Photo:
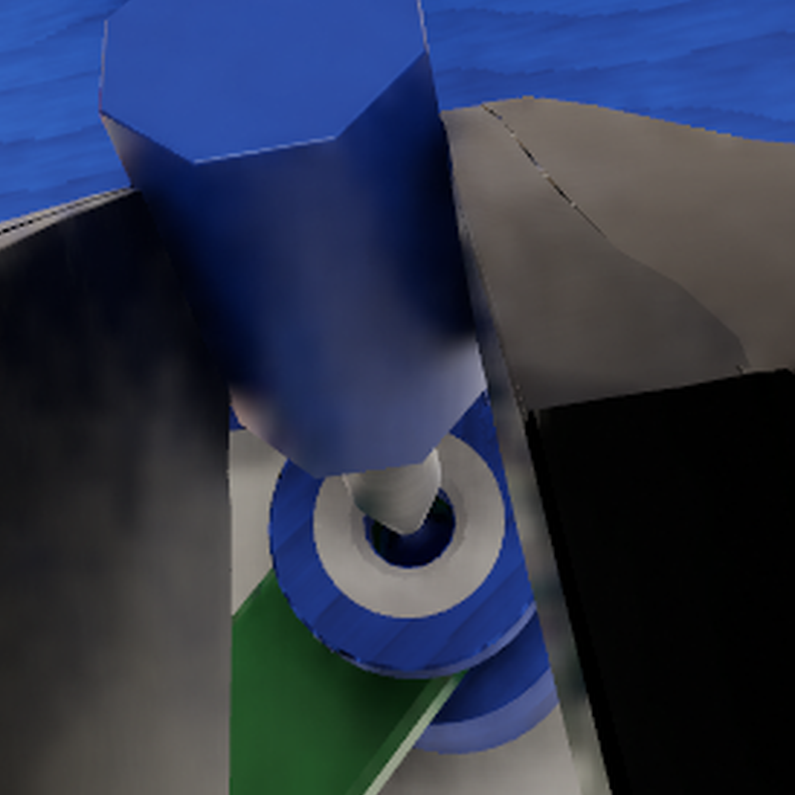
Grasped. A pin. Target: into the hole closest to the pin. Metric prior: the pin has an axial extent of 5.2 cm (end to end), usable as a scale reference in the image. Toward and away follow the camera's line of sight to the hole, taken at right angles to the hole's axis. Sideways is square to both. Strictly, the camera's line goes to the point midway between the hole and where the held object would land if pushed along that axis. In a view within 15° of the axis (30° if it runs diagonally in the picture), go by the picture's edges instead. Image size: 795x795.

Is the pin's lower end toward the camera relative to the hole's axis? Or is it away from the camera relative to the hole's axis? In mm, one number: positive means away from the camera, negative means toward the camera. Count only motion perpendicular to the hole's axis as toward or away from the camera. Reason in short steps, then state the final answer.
Leading end at (407,520), hole at (407,518)
Gap along the axis ≈ 6.8 mm
Pushed straight in, it lands at (418,544)
Its miss has a component of 28.2 px toward the camera
Scale that way ≈ 12.05 px/mm
Offset = 28.2 / 12.05 = 2.3 mm
So: -2.3
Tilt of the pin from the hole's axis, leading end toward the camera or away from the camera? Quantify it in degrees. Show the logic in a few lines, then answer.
If it were straight, the pin would be seen about 18° from end-on
It's seen about 27° from end-on
Its tail end leans 27 - 18 = 9° away from the camera, so its leading end points toward the camera
So: 9 degrees toward
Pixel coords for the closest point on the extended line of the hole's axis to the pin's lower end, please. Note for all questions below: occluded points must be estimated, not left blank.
(395,493)
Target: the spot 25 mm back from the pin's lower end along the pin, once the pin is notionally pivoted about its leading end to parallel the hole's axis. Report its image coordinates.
(351,406)
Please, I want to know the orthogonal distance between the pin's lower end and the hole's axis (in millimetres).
2.3
